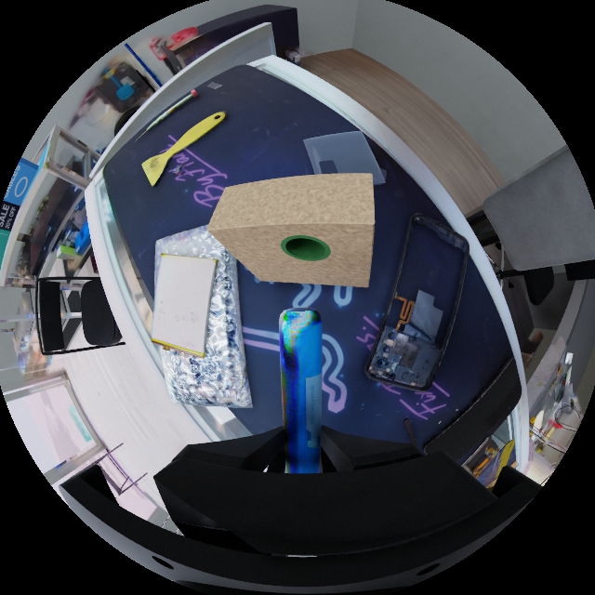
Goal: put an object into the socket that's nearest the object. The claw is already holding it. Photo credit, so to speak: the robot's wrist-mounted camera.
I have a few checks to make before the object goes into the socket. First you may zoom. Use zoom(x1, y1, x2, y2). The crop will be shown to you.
zoom(220, 170, 510, 460)
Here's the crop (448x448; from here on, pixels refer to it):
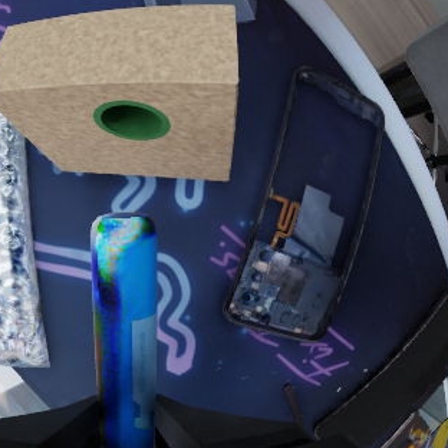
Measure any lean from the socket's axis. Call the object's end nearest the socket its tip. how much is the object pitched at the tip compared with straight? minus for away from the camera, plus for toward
+17°
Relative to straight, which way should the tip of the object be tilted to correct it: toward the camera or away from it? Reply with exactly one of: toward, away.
away
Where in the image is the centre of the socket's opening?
(131, 122)
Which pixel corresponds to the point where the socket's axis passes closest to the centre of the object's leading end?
(116, 211)
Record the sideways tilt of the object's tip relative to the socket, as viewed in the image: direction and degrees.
Left, 11°
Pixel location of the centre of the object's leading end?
(123, 212)
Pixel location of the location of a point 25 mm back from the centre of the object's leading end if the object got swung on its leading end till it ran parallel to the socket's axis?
(108, 299)
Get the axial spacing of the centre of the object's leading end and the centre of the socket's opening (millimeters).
30
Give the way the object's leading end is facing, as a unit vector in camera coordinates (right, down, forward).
[-0.02, -1.00, -0.02]
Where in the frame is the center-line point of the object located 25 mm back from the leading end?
(124, 295)
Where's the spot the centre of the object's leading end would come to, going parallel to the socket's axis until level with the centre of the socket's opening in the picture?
(138, 123)
